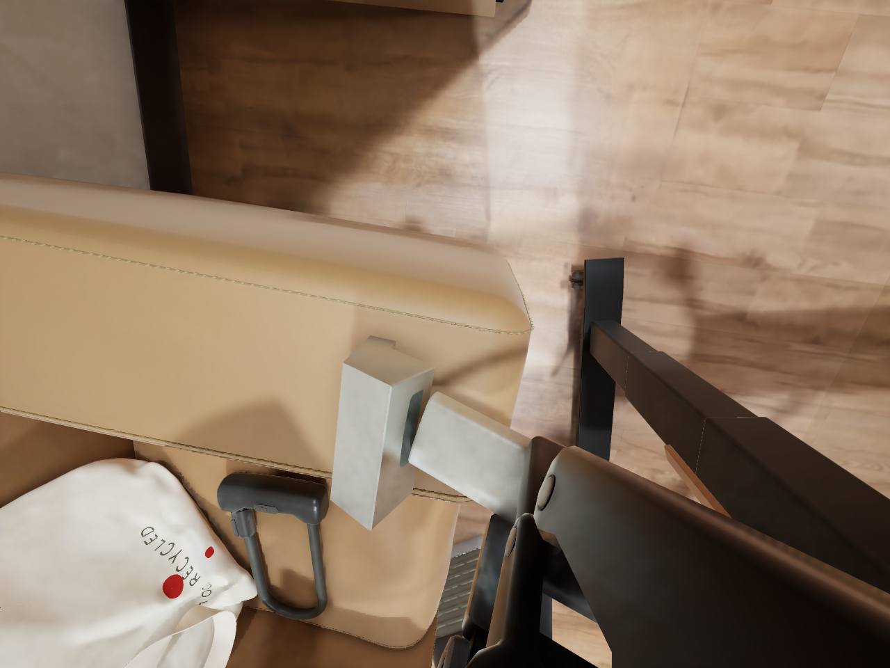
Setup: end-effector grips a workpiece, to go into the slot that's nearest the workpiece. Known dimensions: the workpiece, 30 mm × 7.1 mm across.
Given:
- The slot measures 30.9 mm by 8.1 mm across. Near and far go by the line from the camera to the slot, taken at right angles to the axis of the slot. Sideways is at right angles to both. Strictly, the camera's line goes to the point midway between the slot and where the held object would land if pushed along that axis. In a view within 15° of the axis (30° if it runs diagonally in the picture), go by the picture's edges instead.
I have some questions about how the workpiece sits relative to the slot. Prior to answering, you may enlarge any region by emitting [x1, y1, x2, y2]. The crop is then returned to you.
[360, 320, 530, 490]
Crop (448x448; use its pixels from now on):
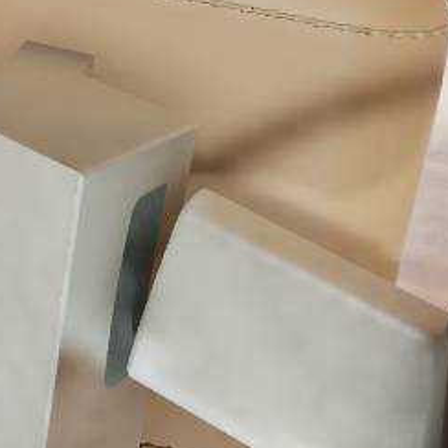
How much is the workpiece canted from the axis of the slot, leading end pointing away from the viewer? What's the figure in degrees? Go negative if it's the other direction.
-15
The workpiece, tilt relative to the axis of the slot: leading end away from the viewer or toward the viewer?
Toward
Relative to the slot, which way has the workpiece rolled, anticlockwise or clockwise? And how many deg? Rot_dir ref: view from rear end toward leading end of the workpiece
2° anticlockwise
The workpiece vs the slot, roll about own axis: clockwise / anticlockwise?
Anticlockwise
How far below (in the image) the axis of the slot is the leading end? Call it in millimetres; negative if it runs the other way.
-2
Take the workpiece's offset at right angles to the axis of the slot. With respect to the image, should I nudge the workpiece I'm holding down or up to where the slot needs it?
down
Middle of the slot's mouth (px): [132, 291]
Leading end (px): [157, 285]
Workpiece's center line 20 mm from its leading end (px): [289, 358]
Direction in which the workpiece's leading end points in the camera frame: [-0.88, -0.41, 0.24]
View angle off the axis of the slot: 64°
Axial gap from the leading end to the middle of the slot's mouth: 3 mm
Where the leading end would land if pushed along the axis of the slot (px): [139, 275]
